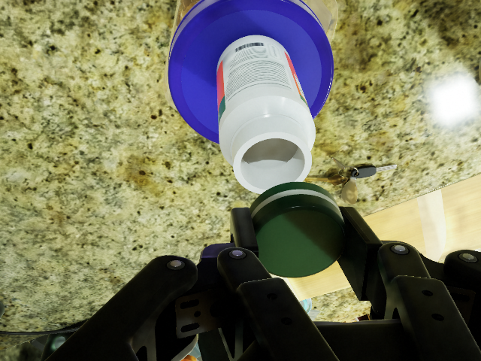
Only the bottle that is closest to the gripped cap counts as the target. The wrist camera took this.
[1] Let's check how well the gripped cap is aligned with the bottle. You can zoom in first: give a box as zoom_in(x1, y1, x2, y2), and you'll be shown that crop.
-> zoom_in(180, 80, 390, 290)
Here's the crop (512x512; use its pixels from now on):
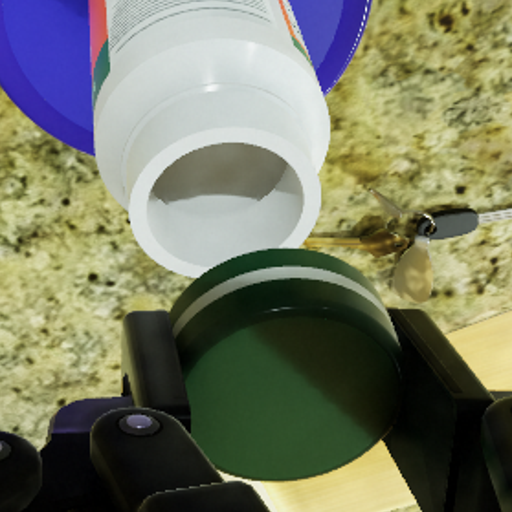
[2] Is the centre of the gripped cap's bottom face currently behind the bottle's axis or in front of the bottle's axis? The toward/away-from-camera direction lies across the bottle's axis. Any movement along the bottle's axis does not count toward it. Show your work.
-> Leading end at x=274, y=341, bottle at x=225, y=208
Gap along the axis ≈ 36.1 mm
Pushed straight on, it lands at x=245, y=210
Its miss has a component of 6.4 px away from the viewer
Scale that way ≈ 3.97 px/mm
Offset = 6.4 / 3.97 = 1.6 mm
Final answer: Behind
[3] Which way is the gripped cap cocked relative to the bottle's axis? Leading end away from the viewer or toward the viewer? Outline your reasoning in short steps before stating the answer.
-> Leading end at x=274, y=341
10 mm back along its center line: x=283, y=380
If it were straight, that would be at x=284, y=385
The difference has a component of 4.2 px toward the viewer
At about 4.14 px/mm, that's 4.2 / 4.14 = 1.0 mm
Its back end leans asin(1.0 / 10) = 6° that way, so its leading end points away from the viewer
Final answer: Away
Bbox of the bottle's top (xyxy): [128, 127, 321, 279]
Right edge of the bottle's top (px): x=321, y=187
